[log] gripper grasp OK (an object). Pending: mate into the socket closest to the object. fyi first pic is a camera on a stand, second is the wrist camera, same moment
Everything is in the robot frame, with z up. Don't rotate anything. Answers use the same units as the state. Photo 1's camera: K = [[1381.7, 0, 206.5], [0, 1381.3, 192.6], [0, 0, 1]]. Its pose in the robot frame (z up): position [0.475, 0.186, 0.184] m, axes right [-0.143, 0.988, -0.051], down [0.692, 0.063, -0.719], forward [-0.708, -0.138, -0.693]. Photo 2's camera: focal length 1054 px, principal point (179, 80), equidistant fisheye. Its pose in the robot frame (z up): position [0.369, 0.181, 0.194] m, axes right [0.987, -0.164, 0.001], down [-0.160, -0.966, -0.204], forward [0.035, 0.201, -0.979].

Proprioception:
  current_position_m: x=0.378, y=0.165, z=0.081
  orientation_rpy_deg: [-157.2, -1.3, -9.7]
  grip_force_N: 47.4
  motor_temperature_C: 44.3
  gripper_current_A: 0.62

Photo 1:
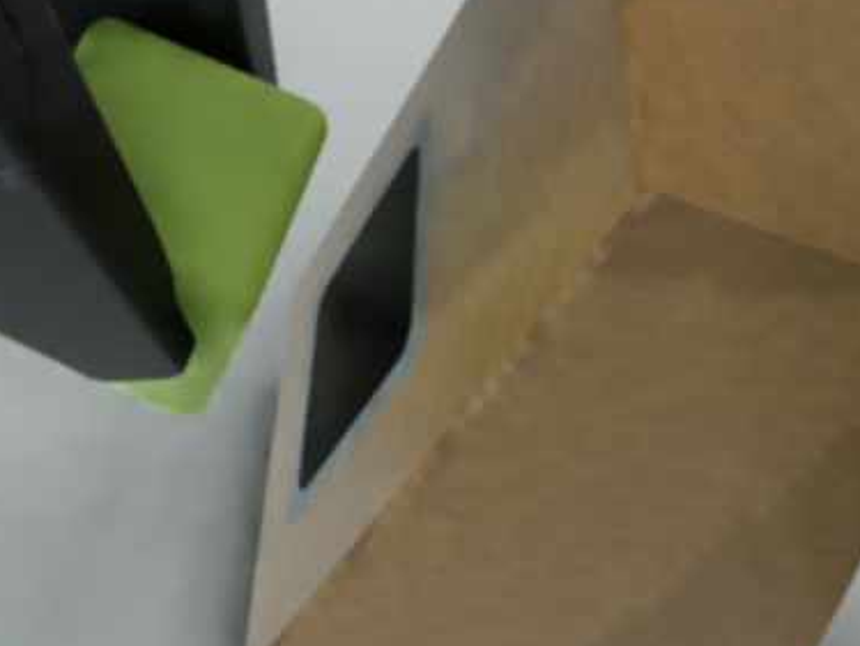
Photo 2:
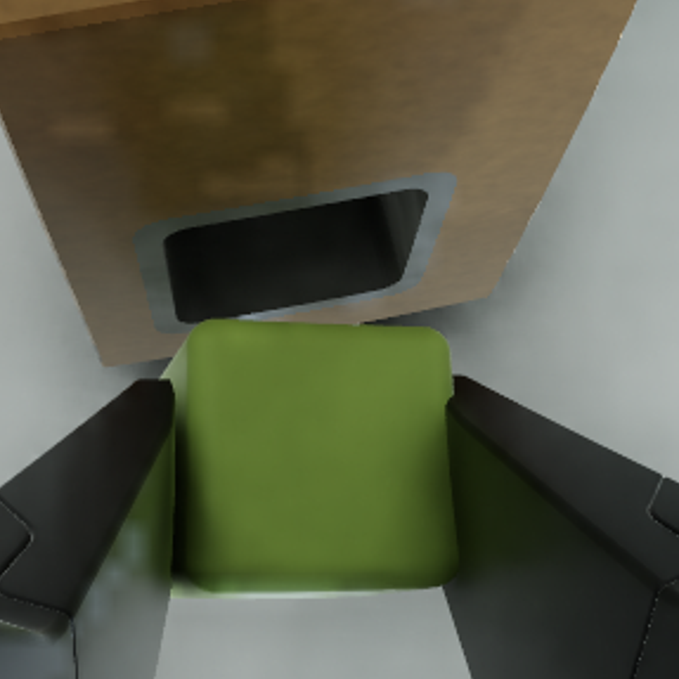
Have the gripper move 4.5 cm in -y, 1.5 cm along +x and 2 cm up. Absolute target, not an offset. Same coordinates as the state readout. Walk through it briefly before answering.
Now at x=0.378, y=0.165, z=0.081
Move by x=0.015, y=-0.045, z=0.020
x: 0.378 + 0.015 = 0.393
y: 0.165 - 0.045 = 0.120
z: 0.081 + 0.020 = 0.101
Final answer: x=0.393, y=0.120, z=0.101
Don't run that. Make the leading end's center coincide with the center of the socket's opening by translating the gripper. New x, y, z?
x=0.380, y=0.174, z=0.077
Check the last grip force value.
47.4 N
